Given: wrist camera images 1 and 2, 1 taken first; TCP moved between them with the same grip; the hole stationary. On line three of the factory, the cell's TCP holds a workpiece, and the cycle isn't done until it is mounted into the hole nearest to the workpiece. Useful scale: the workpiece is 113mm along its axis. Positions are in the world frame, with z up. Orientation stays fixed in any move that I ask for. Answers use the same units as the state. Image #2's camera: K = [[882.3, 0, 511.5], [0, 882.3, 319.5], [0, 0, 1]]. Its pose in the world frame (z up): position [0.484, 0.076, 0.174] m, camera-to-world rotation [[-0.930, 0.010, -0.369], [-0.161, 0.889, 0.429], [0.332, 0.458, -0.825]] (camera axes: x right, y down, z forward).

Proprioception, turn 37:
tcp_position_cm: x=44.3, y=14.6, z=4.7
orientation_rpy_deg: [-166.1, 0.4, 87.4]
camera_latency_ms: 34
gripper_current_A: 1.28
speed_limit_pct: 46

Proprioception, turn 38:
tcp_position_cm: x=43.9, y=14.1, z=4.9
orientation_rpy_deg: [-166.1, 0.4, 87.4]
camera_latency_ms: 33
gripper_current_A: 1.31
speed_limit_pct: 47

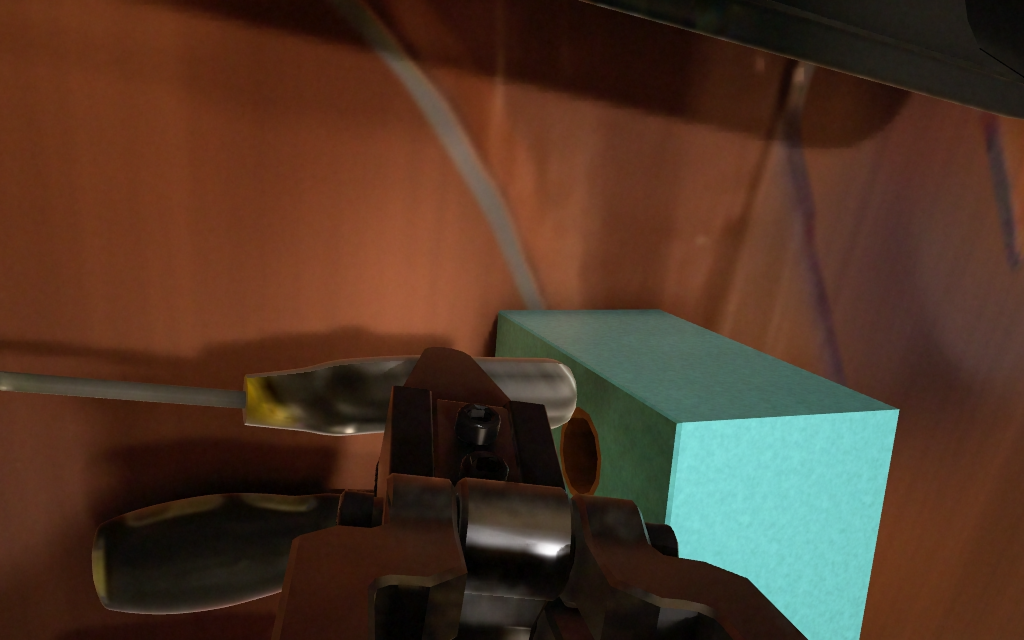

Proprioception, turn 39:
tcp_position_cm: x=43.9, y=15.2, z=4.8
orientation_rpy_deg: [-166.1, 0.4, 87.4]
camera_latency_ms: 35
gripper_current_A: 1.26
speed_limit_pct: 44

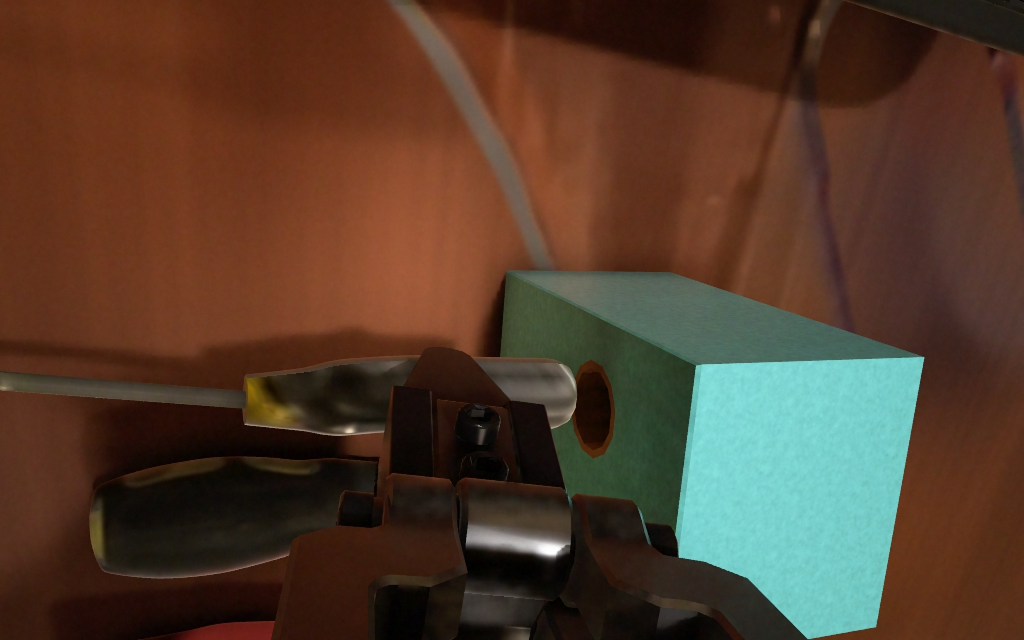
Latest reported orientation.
[-166.1, 0.4, 87.4]

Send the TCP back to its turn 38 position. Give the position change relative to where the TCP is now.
x=0.0, y=-1.1, z=0.1

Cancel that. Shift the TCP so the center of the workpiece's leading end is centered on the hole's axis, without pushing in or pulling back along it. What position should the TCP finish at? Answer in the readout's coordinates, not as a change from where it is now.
x=43.9, y=15.7, z=4.6
